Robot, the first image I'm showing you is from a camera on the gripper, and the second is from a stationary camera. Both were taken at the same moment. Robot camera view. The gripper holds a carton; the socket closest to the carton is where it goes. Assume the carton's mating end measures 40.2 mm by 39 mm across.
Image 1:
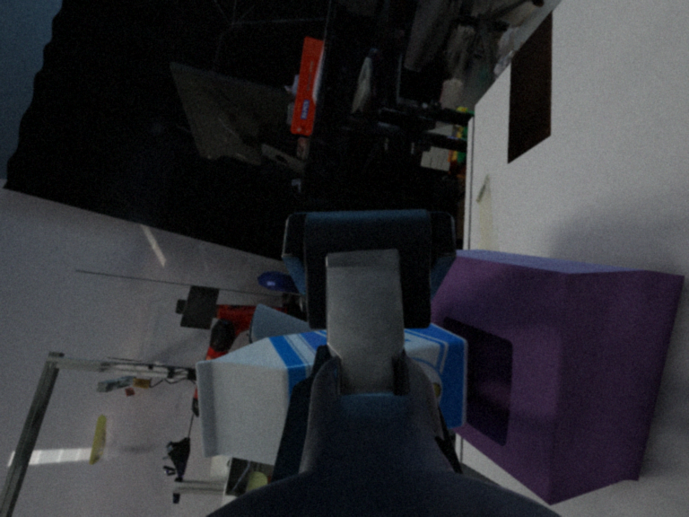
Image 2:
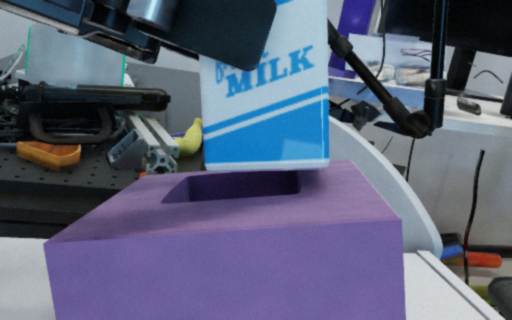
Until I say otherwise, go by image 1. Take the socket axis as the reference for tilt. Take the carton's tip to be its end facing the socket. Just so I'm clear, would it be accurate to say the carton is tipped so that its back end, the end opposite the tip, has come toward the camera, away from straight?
No
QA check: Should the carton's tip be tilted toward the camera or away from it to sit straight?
The tip should be tilted 4° away from the camera.
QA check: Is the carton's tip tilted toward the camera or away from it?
The tip is tilted 4° toward the camera.
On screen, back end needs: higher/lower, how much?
Higher, 2°
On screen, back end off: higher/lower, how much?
Lower, 2°
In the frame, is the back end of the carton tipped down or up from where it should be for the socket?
down
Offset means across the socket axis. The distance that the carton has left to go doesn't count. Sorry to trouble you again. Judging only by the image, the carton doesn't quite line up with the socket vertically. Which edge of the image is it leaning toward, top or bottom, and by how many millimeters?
Top, 5.8 mm
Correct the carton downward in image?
Yes
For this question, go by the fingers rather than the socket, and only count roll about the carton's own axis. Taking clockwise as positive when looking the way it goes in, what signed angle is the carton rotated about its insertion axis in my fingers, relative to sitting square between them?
5°
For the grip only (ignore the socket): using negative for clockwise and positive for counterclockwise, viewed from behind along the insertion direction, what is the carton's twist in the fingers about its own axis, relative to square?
-5°
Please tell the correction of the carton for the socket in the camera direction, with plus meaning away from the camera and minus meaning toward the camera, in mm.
-10.9 mm
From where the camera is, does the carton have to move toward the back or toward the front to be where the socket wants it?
front
